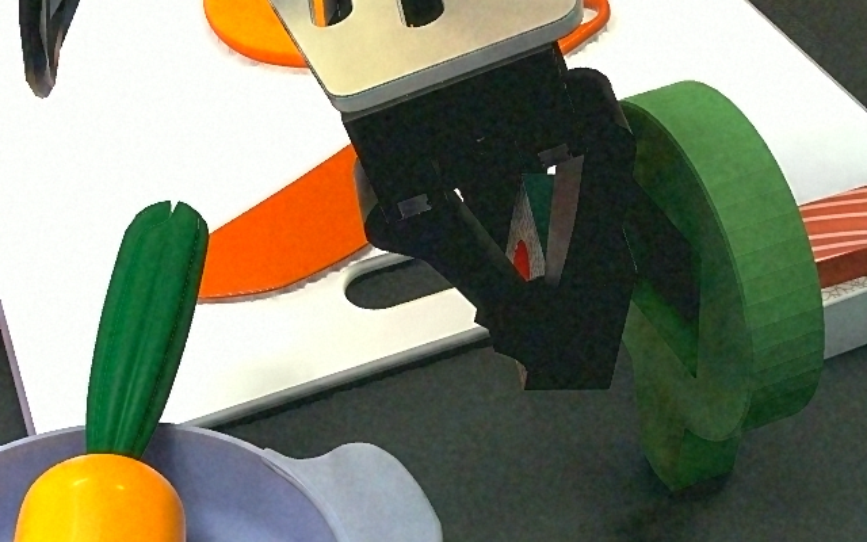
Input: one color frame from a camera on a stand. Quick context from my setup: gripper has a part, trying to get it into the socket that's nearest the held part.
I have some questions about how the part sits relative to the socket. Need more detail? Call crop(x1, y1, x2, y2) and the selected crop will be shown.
crop(410, 30, 770, 390)
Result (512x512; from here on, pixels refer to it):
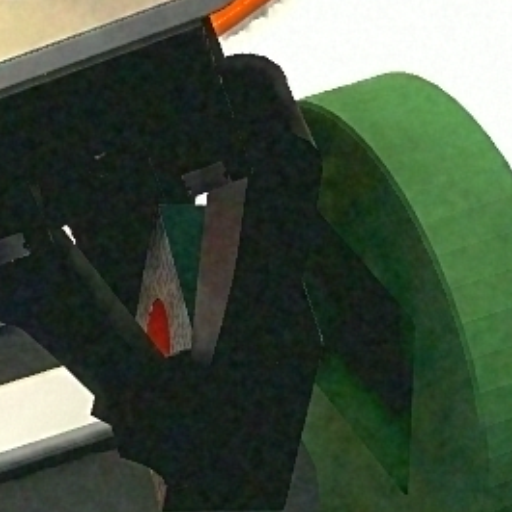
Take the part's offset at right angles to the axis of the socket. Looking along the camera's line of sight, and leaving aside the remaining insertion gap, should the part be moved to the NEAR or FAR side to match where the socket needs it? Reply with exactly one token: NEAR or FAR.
NEAR
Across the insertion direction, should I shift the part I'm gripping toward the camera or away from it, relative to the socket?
I should shift it toward the camera.
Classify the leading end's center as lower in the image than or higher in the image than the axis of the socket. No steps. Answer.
higher
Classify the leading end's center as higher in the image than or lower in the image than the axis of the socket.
higher
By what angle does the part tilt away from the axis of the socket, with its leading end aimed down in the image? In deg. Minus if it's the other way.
18
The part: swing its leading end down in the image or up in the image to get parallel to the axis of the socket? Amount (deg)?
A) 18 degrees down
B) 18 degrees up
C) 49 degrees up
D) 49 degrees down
B
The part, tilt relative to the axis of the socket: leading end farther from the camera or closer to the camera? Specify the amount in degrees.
4 degrees closer
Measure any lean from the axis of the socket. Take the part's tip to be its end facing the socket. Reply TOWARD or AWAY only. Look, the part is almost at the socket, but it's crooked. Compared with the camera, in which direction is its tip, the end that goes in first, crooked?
TOWARD
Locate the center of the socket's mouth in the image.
[354, 345]
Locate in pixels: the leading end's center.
[281, 357]
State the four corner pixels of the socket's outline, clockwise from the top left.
[302, 192], [415, 321], [407, 499], [301, 365]
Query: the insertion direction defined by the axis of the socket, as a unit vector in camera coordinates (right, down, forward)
[0.92, -0.29, 0.25]
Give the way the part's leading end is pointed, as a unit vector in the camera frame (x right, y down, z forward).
[0.99, 0.00, 0.16]
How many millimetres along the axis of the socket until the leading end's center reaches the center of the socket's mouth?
11.6 mm
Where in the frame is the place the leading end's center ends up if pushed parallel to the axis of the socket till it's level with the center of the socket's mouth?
[345, 336]
